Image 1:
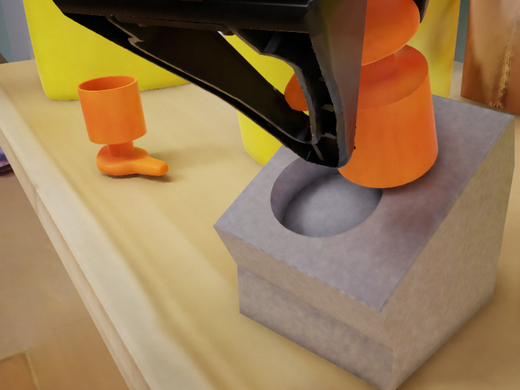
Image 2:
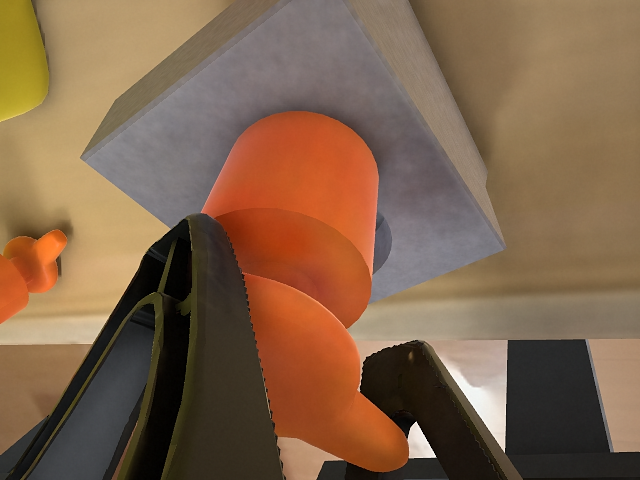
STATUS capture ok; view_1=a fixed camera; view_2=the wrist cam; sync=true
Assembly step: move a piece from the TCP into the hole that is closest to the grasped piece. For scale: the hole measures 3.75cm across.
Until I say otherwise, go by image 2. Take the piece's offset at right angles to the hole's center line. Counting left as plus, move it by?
-4 mm
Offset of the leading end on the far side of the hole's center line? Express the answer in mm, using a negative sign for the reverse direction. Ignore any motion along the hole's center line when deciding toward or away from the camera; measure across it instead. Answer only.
-22
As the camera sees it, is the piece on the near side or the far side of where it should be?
the near side
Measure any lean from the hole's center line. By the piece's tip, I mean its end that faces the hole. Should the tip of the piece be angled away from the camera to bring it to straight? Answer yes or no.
no
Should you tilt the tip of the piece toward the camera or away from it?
toward
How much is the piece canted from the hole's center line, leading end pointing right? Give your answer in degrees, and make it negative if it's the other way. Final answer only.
+4
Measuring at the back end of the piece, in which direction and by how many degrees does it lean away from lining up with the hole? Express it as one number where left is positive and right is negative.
+4°
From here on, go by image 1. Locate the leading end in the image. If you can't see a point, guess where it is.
(385, 151)
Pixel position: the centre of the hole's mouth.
(325, 190)
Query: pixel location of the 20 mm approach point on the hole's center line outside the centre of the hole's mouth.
(310, 148)
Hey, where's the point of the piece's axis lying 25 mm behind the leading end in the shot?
(377, 89)
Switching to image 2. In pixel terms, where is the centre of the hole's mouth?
(318, 245)
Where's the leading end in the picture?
(302, 181)
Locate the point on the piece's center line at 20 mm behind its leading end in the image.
(290, 241)
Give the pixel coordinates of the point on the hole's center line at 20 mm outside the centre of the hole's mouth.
(316, 309)
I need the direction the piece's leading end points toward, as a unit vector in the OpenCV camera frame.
[0.08, -0.64, 0.76]
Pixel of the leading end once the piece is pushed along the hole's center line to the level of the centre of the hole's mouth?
(302, 175)
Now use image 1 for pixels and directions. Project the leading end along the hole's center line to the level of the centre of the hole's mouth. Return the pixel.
(386, 156)
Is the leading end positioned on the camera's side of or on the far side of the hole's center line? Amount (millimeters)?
7 mm to the far side
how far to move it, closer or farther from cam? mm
closer, 7 mm
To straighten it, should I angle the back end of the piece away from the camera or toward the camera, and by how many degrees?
Toward the camera, 4 degrees
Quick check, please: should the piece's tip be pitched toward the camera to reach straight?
No
